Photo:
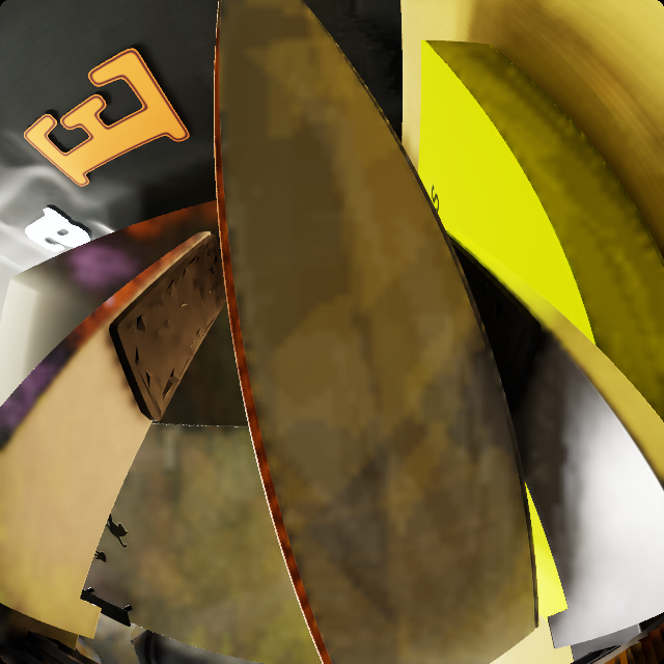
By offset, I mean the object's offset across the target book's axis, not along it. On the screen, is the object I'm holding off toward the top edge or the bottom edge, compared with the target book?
top

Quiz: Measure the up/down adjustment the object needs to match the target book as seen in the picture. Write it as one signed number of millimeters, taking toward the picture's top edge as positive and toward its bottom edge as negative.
-22.8 mm

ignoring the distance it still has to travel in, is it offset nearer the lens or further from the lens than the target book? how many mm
nearer the lens, 9.8 mm

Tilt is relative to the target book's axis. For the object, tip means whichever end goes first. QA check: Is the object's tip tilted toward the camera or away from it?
The tip is tilted 25° away from the camera.

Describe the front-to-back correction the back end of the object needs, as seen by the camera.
Leaning away from the camera

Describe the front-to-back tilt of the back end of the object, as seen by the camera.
Leaning toward the camera

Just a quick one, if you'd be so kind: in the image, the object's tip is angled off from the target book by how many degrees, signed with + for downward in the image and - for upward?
-2°

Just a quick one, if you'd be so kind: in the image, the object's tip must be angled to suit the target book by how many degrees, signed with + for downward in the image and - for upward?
+2°
